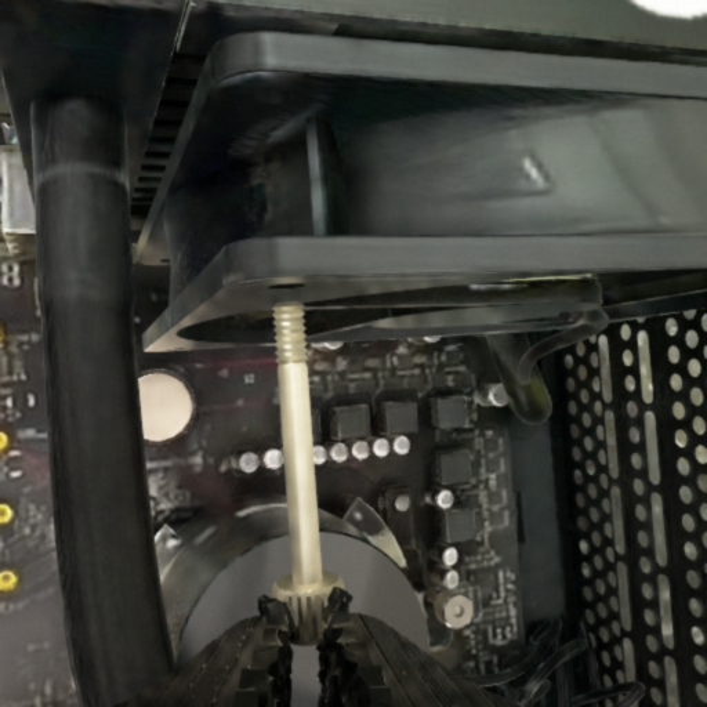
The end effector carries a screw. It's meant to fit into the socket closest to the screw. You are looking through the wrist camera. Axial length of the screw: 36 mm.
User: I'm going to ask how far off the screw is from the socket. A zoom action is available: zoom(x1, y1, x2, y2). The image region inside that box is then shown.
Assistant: zoom(90, 150, 520, 580)
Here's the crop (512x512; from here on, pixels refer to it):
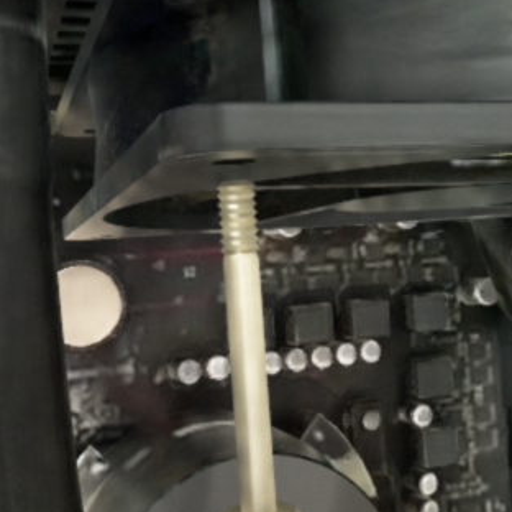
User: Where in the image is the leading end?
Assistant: [235, 180]
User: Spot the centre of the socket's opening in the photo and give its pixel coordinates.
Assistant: [234, 161]
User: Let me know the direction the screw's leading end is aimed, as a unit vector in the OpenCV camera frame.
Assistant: [-0.07, -1.00, -0.04]
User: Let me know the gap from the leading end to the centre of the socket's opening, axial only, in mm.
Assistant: 2 mm
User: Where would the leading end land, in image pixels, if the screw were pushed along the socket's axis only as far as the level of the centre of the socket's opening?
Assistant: [233, 159]
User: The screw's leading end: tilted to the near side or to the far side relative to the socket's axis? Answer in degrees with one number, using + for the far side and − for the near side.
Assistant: -3
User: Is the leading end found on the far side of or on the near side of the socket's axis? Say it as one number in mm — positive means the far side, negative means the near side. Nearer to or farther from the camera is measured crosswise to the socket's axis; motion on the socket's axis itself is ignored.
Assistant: -2
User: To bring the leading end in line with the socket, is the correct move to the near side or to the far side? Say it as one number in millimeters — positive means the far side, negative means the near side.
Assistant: +2
